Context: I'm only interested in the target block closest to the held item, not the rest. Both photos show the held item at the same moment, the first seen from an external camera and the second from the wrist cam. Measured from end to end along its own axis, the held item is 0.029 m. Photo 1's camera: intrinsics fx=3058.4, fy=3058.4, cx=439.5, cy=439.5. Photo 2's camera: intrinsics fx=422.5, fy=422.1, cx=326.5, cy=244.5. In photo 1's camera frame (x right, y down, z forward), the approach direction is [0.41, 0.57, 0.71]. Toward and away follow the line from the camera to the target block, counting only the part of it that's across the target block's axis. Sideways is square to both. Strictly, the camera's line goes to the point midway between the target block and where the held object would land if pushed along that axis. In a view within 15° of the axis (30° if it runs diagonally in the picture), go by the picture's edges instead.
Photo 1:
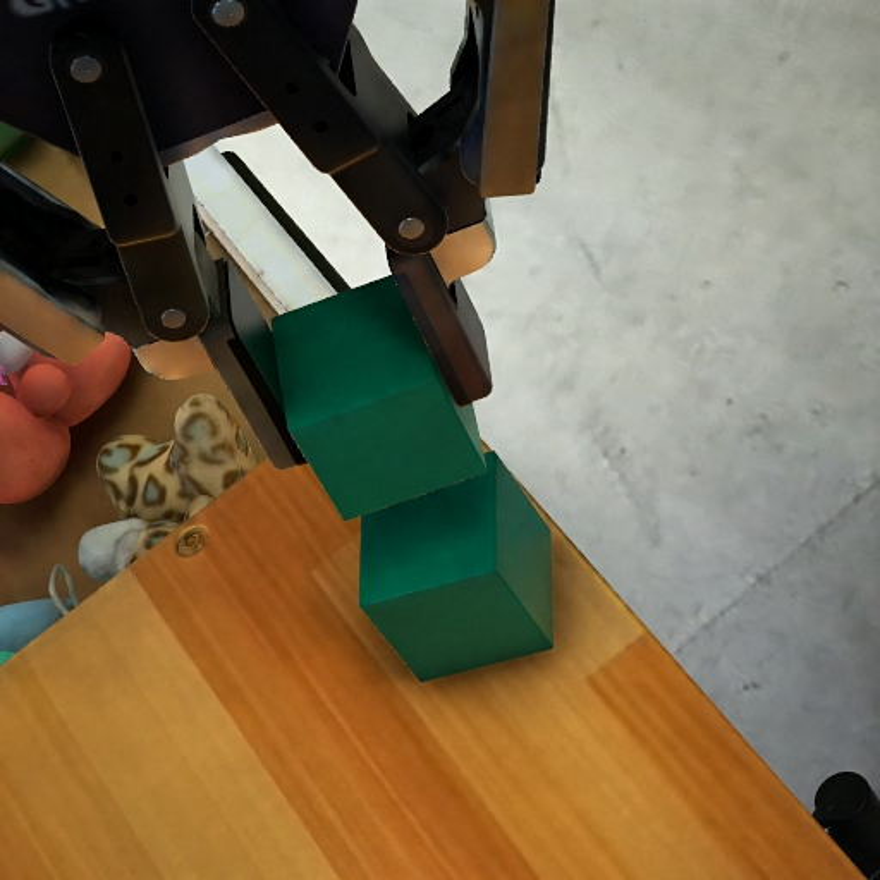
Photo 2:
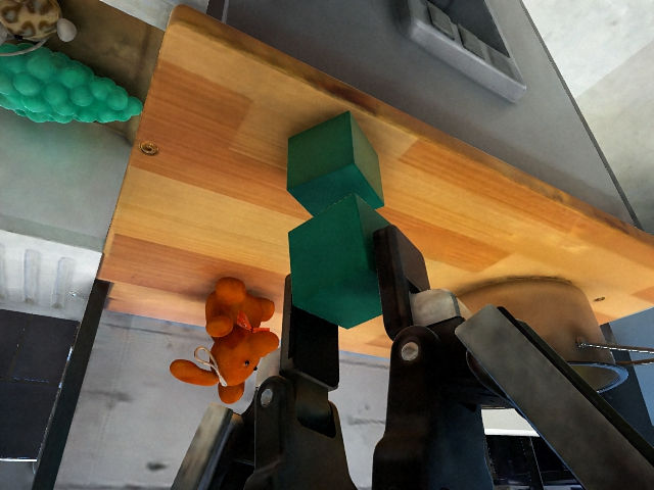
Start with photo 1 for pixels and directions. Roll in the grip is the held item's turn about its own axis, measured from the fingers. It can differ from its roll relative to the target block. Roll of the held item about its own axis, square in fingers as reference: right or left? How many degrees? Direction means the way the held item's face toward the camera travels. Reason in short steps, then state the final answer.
Across its leading end, its midline runs from (334, 466) to (476, 416)
Square in the fingers, that would run from (333, 465) to (476, 417)
So it's rolled about 1° right
=> right, 1°
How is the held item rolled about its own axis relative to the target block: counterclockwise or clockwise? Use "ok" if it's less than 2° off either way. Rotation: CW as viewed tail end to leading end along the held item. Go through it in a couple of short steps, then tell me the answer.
Across its leading end, its midline runs from (334, 466) to (476, 416)
Matched to the target block, that would run from (333, 457) to (477, 425)
So it's rolled about 9° counterclockwise
=> counterclockwise
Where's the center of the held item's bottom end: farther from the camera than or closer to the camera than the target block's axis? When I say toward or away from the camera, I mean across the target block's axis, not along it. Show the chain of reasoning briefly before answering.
Photo 1: leading end at (404, 441), target block at (426, 526)
Photo 2: leading end at (344, 230), target block at (337, 198)
Let g be the gap along the axis, d the offset away from photo 1's camera, and s the offset to the right in photo 1
s ≈ 6.5 mm
In photo 1 it looks 15.4 mm out along the axis: 0.69 g + 0.72 d - 0.01 s = 15.4
In photo 2 it looks 11.5 mm out along the axis: 0.78 g - 0.37 d - 0.51 s = 11.5
Solving: g = 20.1 mm, d = 2.3 mm
=> farther
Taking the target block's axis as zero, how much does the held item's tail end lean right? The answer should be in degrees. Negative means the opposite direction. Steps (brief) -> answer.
Leading end at (404, 441)
20 mm back along its center line: (368, 376)
If it were straight, that would be at (359, 379)
The difference has a component of 8.9 px right
At about 5.41 px/mm, that's 8.9 / 5.41 = 1.6 mm
Its tail end leans asin(1.6 / 20) = 5° that way, so its leading end points left
=> +5
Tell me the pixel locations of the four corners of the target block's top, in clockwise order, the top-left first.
(359, 485), (495, 447), (496, 570), (356, 607)
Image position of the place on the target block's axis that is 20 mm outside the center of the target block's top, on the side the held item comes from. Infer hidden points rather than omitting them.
(382, 468)
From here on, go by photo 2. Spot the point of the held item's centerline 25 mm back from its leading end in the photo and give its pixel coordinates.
(354, 291)
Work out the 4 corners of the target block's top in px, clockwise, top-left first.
(285, 190), (354, 162), (385, 206), (323, 228)
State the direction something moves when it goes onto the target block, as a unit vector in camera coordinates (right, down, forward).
[-0.03, -0.84, 0.54]
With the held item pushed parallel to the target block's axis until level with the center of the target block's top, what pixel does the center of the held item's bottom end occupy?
(341, 187)
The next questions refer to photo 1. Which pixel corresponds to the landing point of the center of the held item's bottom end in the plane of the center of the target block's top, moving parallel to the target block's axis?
(448, 500)
